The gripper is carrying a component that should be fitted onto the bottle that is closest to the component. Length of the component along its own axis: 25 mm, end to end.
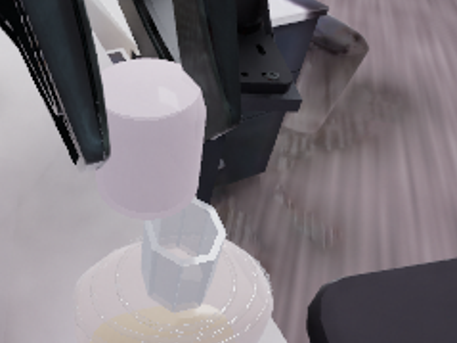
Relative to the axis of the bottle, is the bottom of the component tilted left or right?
Right

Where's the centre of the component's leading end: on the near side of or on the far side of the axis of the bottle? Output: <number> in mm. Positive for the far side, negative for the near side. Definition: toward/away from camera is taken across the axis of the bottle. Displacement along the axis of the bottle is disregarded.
5.3

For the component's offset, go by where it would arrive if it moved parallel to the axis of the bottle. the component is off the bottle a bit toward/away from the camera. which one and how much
away, 5.3 mm

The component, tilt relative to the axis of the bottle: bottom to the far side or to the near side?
Near side

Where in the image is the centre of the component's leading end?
(146, 177)

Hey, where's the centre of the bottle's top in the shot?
(184, 226)

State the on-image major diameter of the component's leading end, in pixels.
102 px

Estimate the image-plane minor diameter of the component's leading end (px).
76 px

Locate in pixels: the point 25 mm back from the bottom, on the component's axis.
(145, 74)

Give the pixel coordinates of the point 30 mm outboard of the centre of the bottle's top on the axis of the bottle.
(204, 117)

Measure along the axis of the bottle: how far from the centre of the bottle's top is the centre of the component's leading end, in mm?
7.1 mm

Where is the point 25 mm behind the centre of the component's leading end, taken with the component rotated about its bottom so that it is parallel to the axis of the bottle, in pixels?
(153, 81)

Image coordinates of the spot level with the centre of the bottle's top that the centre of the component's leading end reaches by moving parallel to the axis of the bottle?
(145, 198)
